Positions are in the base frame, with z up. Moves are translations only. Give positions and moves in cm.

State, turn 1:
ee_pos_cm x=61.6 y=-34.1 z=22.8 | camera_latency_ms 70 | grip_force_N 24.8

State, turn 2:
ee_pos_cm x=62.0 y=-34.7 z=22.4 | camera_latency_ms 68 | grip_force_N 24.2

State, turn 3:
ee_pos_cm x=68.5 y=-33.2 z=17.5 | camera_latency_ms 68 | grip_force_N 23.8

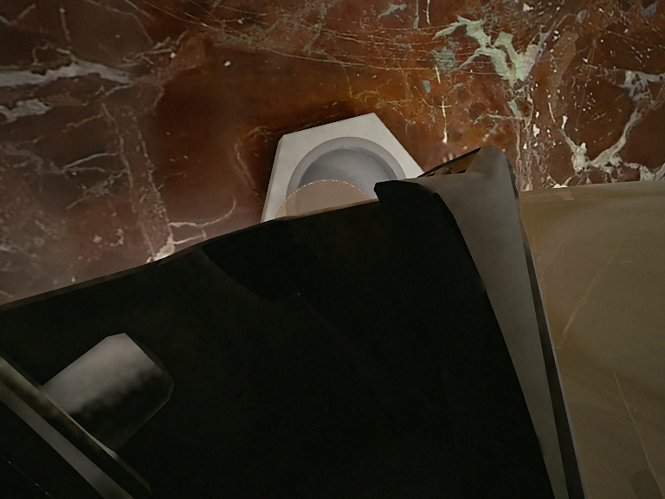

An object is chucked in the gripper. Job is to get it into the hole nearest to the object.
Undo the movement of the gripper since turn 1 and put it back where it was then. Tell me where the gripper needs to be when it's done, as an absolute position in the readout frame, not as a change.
x=61.6 y=-34.1 z=22.8

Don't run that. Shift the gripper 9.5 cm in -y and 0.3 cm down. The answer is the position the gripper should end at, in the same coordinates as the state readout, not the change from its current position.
x=68.5 y=-42.7 z=17.2
